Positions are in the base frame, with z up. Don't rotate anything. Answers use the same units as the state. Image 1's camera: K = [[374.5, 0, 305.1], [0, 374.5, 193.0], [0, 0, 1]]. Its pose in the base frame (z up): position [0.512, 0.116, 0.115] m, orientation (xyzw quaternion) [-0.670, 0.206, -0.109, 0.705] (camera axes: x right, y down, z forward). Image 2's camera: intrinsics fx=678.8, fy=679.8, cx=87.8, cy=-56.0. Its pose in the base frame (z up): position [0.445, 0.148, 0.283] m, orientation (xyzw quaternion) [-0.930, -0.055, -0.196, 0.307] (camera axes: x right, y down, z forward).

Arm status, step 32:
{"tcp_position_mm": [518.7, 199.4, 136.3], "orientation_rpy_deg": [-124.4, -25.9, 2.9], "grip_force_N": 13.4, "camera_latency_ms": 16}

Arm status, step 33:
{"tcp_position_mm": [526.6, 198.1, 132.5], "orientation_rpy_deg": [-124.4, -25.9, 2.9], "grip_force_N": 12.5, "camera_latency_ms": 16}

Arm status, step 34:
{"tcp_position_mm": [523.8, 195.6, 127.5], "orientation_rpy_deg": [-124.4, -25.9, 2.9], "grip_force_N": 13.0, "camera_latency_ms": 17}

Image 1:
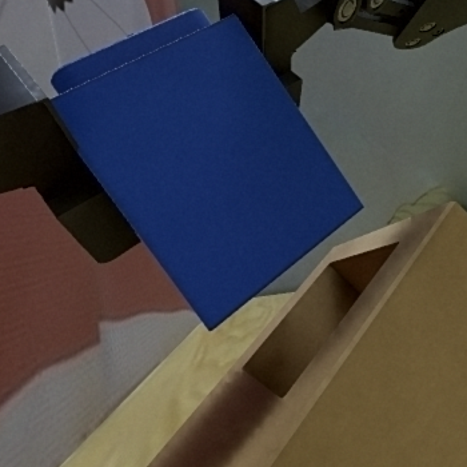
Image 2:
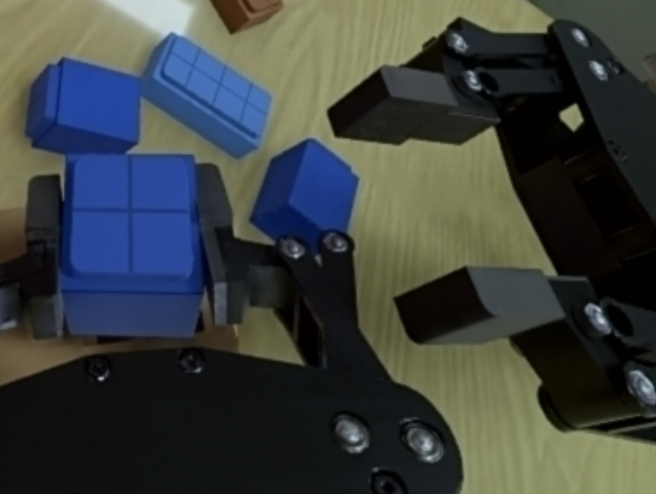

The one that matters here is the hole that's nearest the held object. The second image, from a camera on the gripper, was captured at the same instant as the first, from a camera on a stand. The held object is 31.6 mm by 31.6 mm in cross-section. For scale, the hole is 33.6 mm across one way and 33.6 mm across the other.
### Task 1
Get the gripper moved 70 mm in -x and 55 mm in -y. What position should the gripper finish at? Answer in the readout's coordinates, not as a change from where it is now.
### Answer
[453.8, 140.6, 127.5]
